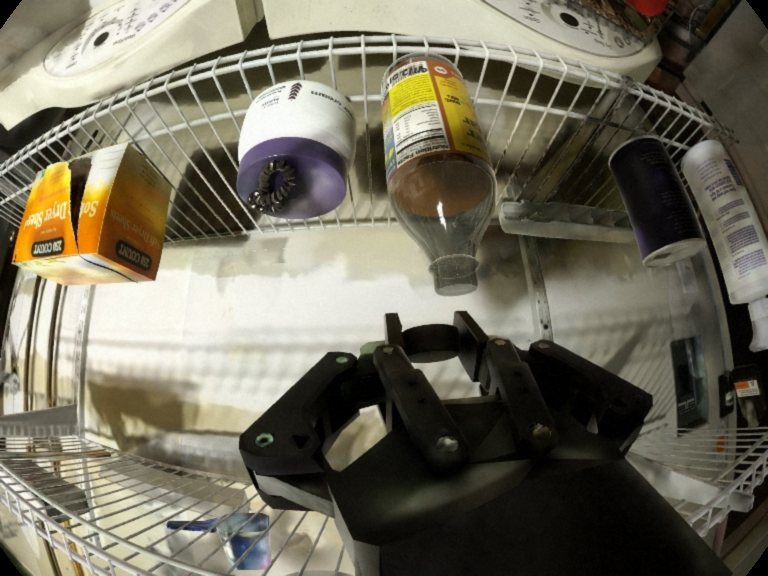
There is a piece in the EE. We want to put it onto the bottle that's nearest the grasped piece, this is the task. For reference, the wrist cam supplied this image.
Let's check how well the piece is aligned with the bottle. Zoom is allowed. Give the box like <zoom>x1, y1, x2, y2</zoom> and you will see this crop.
<zoom>300, 210, 480, 390</zoom>
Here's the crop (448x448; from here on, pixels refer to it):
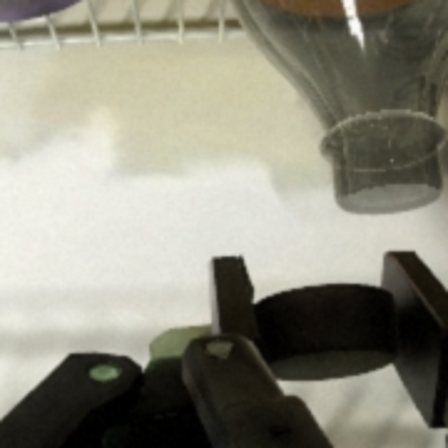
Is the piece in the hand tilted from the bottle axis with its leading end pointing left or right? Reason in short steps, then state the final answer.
Leading end at (321, 306)
10 mm back along its center line: (326, 353)
If it were straight, that would be at (324, 354)
The difference has a component of 1.9 px right
At about 4.93 px/mm, that's 1.9 / 4.93 = 0.4 mm
Its rear end leans asin(0.4 / 10) = 2° that way, so its leading end points left
Final answer: Left
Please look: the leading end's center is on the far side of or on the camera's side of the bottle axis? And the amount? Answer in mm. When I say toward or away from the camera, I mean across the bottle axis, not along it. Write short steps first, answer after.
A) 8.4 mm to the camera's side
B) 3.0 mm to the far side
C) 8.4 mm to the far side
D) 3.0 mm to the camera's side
Leading end at (321, 306), bottle at (389, 200)
Gap along the axis ≈ 23.7 mm
Pushed straight on, it lands at (313, 196)
Its miss has a component of 11.4 px towards the camera
Scale that way ≈ 1.35 px/mm
Offset = 11.4 / 1.35 = 8.4 mm
Final answer: A
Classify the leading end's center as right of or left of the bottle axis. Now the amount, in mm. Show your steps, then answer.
Leading end at (321, 306), bottle at (389, 200)
Gap along the axis ≈ 23.7 mm
Pushed straight on, it lands at (313, 196)
Its miss has a component of 75.1 px left
Scale that way ≈ 4.58 px/mm
Offset = 75.1 / 4.58 = 16.4 mm
Final answer: Left, 16.4 mm
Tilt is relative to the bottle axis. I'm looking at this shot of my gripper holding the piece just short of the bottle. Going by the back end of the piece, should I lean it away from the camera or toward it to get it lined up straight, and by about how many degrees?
Away from the camera, 7°
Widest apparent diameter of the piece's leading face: 146 px
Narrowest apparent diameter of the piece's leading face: 42 px
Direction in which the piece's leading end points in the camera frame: [-0.05, -0.90, 0.43]
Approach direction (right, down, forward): [-0.03, -0.95, 0.31]
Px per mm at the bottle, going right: 4.5
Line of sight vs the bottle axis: 73°
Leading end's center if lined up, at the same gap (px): (399, 306)
